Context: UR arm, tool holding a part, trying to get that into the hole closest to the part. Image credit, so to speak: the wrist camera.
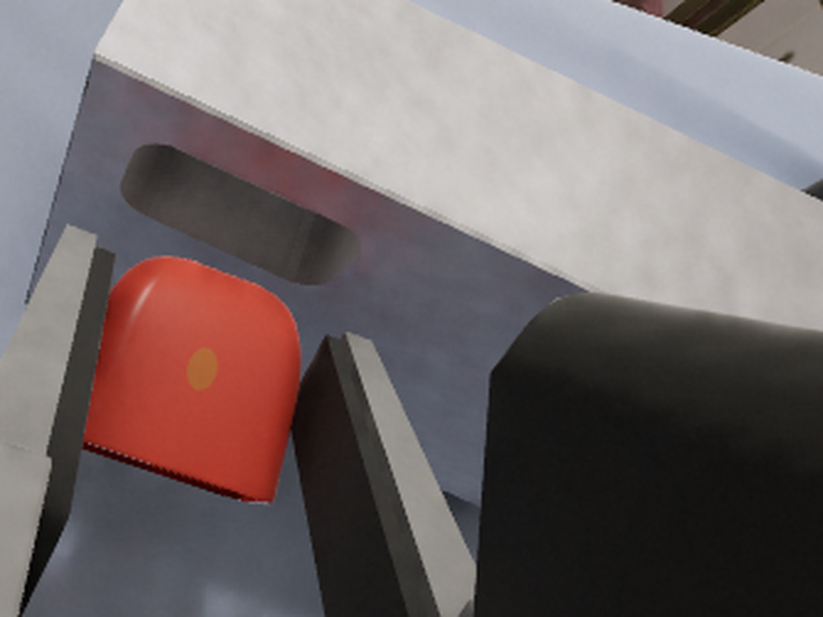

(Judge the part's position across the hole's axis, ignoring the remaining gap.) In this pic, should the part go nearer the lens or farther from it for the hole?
Nearer
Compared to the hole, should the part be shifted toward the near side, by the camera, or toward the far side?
Toward the near side, 4.4 mm.
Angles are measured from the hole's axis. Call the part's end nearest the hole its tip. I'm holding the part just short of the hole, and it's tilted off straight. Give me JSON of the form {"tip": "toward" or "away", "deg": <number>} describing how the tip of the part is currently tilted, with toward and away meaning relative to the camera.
{"tip": "toward", "deg": 8.5}
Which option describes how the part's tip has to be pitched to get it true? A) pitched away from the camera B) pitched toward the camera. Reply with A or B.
A
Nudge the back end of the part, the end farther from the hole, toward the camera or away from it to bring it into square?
Toward the camera
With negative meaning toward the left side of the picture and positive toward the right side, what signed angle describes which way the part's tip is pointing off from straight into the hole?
-3.9°
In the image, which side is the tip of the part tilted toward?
Left
